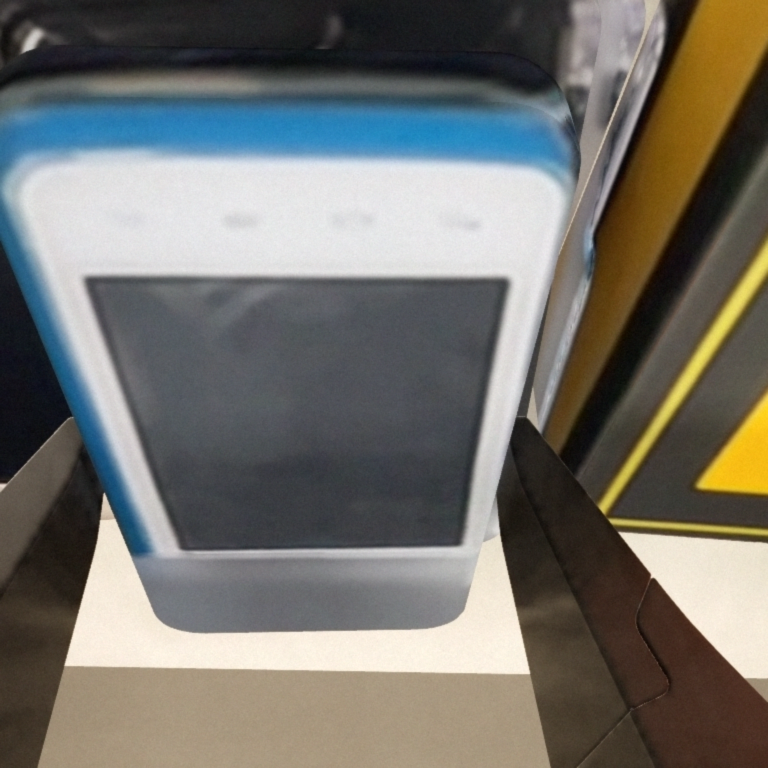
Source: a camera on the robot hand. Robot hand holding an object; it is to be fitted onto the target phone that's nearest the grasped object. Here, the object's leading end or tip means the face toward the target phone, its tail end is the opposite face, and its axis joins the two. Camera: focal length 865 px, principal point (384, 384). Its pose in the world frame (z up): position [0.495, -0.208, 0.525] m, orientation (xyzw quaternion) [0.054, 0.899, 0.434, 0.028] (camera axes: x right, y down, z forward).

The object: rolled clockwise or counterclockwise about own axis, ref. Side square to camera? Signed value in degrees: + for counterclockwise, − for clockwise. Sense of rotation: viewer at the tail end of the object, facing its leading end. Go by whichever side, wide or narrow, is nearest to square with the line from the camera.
3.1
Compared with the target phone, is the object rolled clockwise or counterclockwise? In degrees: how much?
Clockwise, 3.1°
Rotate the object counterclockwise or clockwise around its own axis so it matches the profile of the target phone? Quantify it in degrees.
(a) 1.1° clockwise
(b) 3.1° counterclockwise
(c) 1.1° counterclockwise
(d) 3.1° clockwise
b
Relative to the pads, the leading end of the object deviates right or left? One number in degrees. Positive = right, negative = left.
-0.1
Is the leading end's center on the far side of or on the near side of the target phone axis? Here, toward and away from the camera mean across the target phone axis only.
Near side
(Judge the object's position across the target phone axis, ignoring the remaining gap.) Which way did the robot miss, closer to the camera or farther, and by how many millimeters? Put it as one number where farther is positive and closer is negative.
-9.1 mm
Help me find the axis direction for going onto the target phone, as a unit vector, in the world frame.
[0.00, 0.00, -1.00]
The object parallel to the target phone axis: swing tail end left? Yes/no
Yes
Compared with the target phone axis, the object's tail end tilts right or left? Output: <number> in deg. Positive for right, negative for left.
2.2
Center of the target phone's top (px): (326, 362)
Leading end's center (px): (302, 411)
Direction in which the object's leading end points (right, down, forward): [-0.03, -0.78, 0.62]
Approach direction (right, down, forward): [0.00, -0.78, 0.62]
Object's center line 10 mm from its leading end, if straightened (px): (298, 465)
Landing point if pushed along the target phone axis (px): (309, 327)
